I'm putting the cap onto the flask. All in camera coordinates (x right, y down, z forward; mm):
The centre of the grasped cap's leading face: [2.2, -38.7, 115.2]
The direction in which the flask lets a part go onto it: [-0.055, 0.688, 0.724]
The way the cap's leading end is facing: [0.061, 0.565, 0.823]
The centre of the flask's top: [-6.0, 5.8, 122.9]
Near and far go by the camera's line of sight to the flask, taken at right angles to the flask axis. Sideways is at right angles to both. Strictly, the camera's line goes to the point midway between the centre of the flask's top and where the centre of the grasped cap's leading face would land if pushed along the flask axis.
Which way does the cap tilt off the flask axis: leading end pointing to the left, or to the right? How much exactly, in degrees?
Right, 6 degrees
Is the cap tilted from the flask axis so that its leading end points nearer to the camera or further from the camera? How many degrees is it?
Further, 9 degrees
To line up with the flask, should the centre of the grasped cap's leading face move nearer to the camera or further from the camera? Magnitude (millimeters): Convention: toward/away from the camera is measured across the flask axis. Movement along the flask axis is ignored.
Nearer, 27.1 mm
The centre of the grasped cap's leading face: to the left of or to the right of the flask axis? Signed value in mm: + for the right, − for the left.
5.6
